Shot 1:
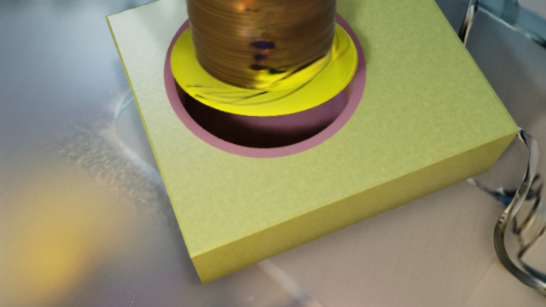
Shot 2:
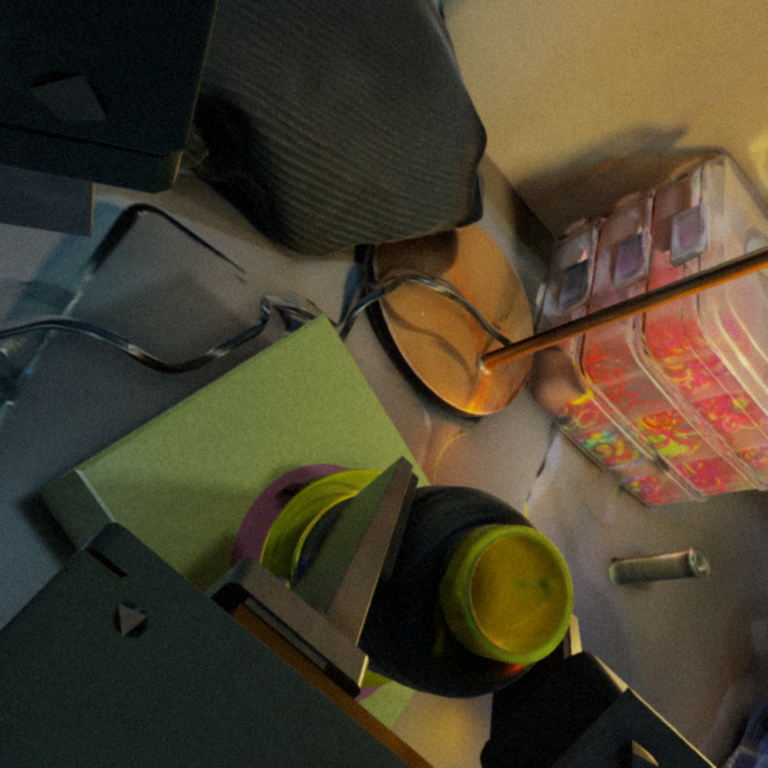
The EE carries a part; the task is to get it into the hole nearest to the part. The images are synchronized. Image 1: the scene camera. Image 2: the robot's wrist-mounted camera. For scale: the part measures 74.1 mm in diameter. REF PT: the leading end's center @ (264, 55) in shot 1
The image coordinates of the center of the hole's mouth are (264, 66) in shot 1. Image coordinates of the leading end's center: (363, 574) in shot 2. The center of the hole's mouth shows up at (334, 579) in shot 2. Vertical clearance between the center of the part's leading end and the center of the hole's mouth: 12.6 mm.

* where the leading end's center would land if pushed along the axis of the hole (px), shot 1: (264, 73)
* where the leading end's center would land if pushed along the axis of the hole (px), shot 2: (341, 577)
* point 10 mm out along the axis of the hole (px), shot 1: (264, 52)
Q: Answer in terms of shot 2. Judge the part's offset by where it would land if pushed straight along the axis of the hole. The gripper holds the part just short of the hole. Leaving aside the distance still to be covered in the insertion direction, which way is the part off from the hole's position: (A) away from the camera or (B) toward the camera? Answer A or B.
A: A
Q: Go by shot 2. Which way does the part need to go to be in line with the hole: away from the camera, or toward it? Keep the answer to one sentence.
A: It needs to go toward the camera.
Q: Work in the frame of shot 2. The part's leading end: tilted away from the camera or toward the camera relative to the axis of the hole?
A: away
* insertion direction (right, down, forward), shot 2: [-0.65, 0.28, 0.71]
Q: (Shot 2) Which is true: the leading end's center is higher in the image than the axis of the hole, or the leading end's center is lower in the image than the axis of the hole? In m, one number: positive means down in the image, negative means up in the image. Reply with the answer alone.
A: -0.0006
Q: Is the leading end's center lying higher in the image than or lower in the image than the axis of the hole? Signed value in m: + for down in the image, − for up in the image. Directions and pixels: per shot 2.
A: -0.0006
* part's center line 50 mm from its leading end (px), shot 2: (424, 580)
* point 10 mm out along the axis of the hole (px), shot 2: (351, 577)
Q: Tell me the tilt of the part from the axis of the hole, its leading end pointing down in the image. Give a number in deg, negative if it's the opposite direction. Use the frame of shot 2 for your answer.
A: -4
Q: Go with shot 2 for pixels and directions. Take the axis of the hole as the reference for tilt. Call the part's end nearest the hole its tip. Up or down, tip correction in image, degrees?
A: Down 4°
